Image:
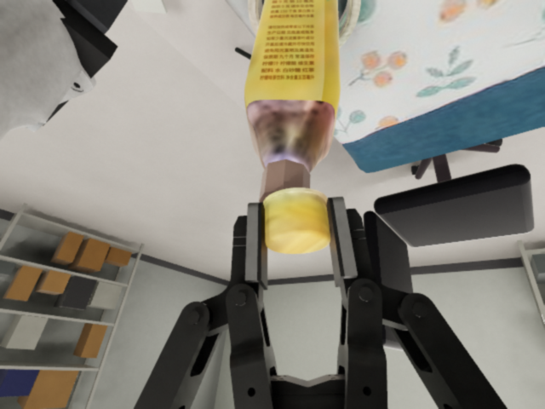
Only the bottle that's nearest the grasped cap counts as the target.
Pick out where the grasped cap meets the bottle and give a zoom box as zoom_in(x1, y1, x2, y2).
zoom_in(210, 140, 360, 290)
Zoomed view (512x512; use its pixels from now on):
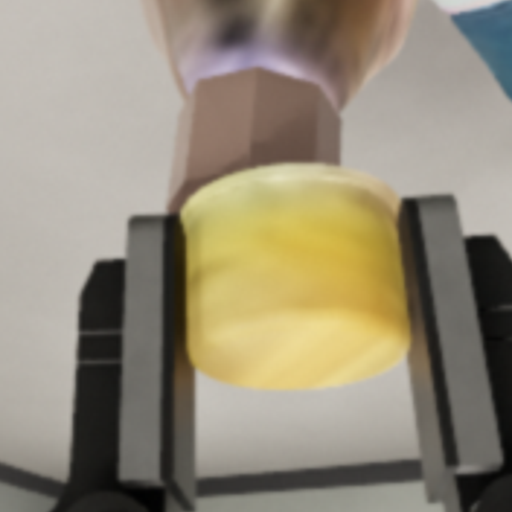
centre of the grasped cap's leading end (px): (289, 217)
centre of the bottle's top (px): (250, 214)
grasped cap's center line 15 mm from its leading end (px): (296, 312)
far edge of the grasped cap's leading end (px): (283, 262)
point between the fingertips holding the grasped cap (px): (294, 271)
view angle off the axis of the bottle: 62°
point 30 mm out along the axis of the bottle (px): (232, 400)
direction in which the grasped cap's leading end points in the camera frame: [-0.03, -0.89, 0.45]
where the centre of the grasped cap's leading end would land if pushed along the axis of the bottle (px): (291, 196)
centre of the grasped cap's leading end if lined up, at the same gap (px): (248, 234)

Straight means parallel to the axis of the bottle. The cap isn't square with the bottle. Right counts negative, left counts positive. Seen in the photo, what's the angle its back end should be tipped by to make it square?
7°

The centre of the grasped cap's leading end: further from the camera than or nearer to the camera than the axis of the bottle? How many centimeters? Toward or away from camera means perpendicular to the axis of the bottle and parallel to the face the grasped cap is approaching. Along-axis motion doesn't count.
0.67 cm nearer

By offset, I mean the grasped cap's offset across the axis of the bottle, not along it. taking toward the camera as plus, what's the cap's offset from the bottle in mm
+6.7 mm

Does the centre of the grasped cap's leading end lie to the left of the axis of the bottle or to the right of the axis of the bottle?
right

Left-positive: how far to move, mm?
6.0 mm
